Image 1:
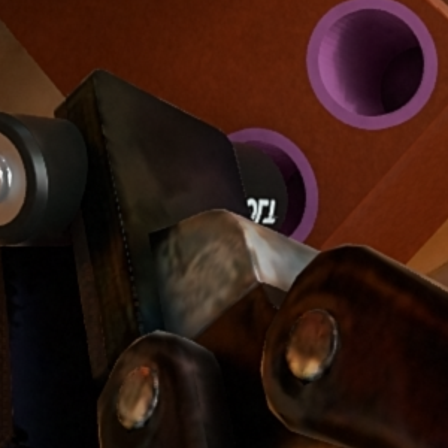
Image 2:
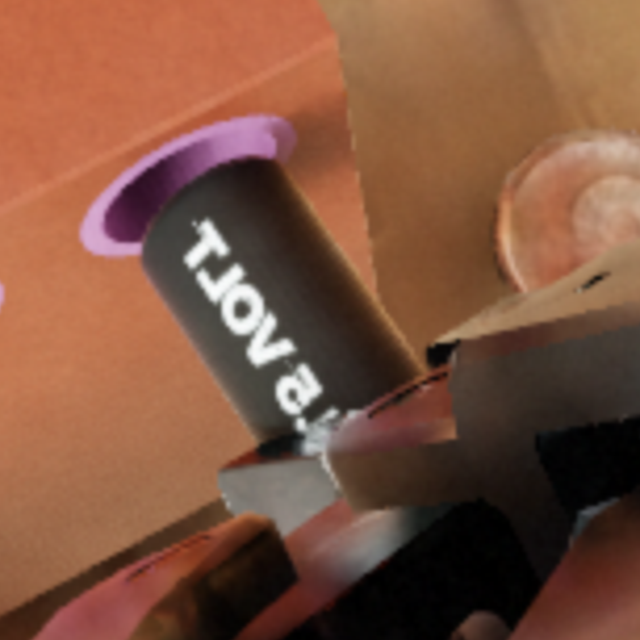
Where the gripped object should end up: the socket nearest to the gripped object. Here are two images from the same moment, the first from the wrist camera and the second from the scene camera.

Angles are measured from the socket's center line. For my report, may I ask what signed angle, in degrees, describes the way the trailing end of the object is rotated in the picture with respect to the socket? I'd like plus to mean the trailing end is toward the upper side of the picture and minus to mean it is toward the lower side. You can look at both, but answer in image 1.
-7°

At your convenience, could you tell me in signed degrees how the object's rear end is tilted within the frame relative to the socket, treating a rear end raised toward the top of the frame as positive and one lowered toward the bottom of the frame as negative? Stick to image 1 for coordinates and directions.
-7°

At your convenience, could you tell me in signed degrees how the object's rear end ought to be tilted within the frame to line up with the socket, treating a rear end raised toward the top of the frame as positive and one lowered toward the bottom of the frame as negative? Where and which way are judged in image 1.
+7°
